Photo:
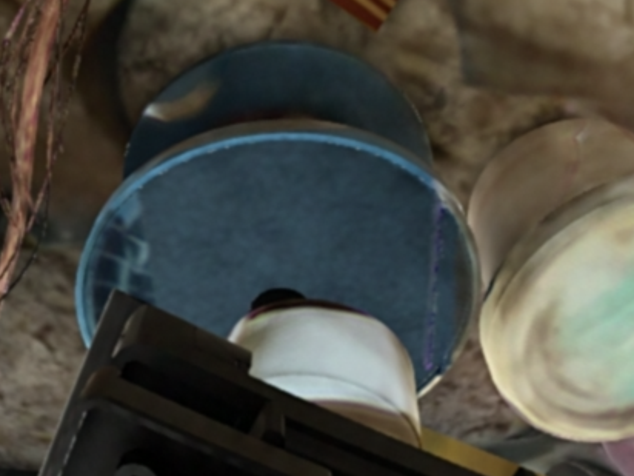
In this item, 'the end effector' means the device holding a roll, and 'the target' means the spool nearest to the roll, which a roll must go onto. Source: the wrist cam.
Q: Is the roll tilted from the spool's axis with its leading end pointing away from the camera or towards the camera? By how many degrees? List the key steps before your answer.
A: If it were straight, the roll would be seen about 46° from end-on
It's seen about 44° from end-on
Its back end leans 46 - 44 = 2° towards the camera, so its leading end points away from the camera
Answer: Away, 2°
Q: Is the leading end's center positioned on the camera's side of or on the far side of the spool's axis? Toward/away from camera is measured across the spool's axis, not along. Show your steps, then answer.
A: Leading end at (317, 373), spool at (281, 312)
Gap along the axis ≈ 38.2 mm
Pushed straight on, it lands at (306, 285)
Its miss has a component of 23.7 px towards the camera
Scale that way ≈ 2.42 px/mm
Offset = 23.7 / 2.42 = 9.8 mm
Answer: Camera's side
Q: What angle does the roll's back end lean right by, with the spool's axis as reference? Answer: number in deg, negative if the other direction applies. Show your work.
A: Leading end at (317, 373)
10 mm back along its center line: (311, 399)
If it were straight, that would be at (320, 400)
The difference has a component of 8.5 px left
At about 3.79 px/mm, that's 8.5 / 3.79 = 2.2 mm
Its back end leans asin(2.2 / 10) = 13° that way, so its leading end points right
Answer: -13
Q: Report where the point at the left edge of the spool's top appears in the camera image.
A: (90, 329)
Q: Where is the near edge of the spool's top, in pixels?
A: (263, 135)
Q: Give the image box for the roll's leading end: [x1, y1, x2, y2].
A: [223, 296, 414, 437]
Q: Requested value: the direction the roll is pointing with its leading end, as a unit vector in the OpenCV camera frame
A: [0.13, -0.59, 0.80]
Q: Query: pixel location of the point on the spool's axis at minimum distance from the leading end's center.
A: (288, 400)
